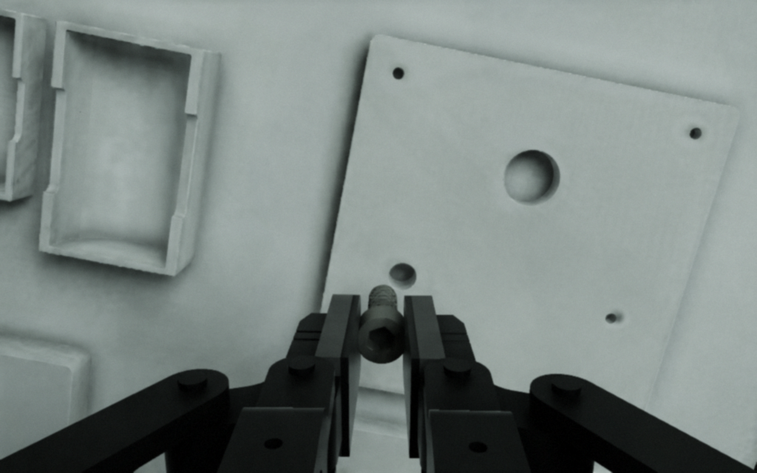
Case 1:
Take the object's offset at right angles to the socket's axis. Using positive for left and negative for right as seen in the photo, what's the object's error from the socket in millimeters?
+6 mm

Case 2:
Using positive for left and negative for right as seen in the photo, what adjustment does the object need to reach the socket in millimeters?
-6 mm

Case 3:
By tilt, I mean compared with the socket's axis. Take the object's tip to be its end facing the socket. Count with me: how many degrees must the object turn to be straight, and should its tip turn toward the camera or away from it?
3.0 degrees, away from the camera.

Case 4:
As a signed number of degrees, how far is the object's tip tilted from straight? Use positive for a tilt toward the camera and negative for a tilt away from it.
+3.0°
